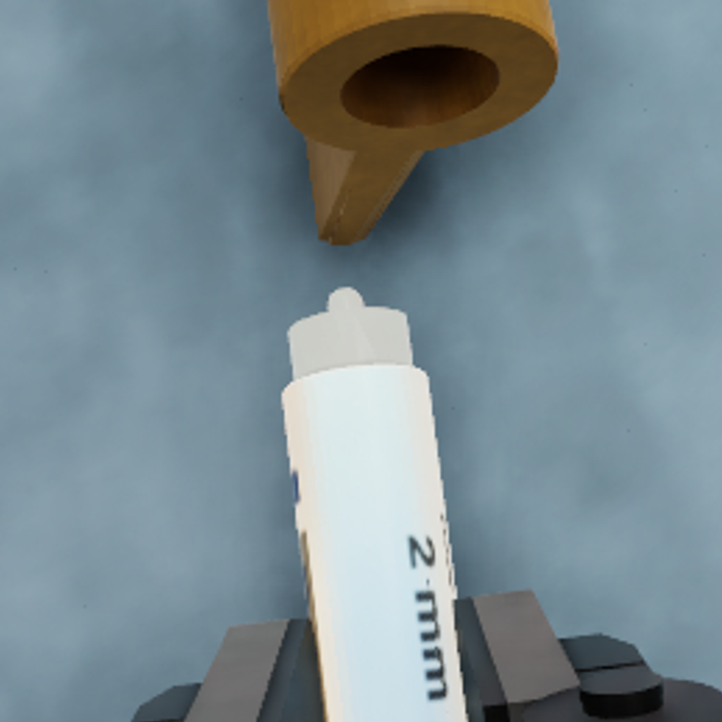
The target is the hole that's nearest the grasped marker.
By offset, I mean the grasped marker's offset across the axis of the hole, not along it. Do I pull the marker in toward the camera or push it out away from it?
Pull it in toward the camera, 4.3 mm.
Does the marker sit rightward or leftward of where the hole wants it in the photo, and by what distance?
Leftward, 9.6 mm
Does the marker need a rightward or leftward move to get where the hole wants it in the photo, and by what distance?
Rightward, 9.6 mm
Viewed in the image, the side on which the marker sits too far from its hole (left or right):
Left
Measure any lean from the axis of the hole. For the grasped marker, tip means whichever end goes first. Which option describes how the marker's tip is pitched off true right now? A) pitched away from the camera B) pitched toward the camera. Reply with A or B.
B
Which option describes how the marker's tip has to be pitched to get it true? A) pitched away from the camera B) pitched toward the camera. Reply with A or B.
A
